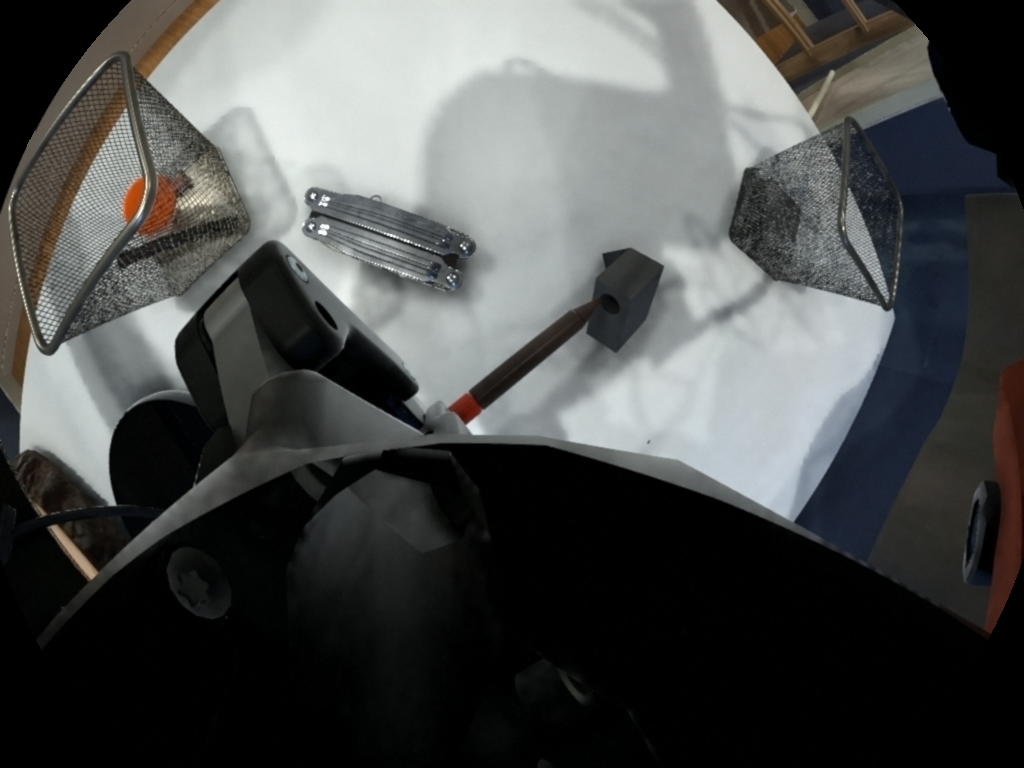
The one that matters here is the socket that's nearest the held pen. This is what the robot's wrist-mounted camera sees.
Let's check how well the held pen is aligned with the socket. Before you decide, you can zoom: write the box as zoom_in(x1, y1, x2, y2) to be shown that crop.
zoom_in(530, 240, 640, 350)
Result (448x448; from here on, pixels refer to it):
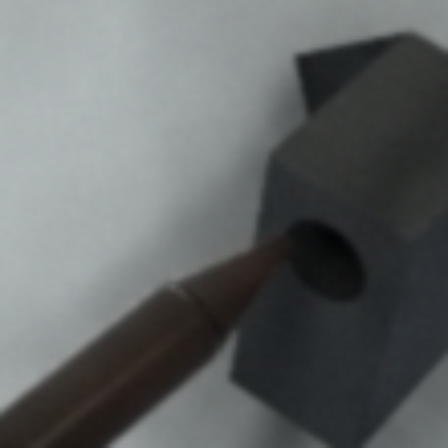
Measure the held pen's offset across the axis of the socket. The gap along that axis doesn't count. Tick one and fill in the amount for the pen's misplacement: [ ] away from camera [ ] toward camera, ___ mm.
Toward camera, 3.5 mm
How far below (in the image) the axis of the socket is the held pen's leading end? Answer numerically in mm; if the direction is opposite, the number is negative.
-4.7
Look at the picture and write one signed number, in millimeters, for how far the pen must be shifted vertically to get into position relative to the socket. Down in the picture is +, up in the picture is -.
+4.7 mm
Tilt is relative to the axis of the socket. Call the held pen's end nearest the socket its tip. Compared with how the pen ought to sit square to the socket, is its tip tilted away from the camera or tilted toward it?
Toward it
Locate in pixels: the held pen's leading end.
(286, 241)
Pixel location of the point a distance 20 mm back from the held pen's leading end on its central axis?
(165, 339)
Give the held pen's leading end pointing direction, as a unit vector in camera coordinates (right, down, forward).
[0.75, -0.62, 0.21]
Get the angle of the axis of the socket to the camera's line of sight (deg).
50 deg
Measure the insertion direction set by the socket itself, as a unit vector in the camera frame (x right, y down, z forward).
[0.68, -0.64, 0.36]
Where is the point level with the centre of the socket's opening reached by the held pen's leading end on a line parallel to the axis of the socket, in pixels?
(310, 218)
